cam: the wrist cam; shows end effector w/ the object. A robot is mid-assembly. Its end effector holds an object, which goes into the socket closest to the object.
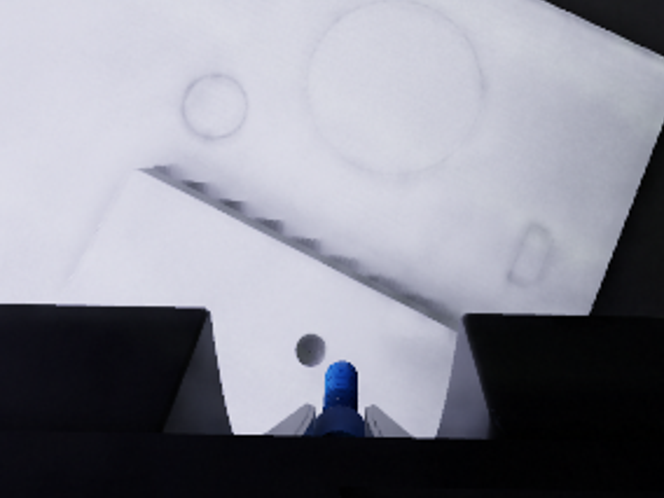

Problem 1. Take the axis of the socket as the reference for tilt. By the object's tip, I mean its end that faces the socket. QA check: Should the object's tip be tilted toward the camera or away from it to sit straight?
The tip should be tilted 16° away from the camera.

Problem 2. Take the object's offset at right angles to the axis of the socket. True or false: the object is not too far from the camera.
True

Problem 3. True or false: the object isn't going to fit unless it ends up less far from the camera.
False

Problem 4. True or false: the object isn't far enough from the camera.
True

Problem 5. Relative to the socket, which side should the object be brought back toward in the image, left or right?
Left
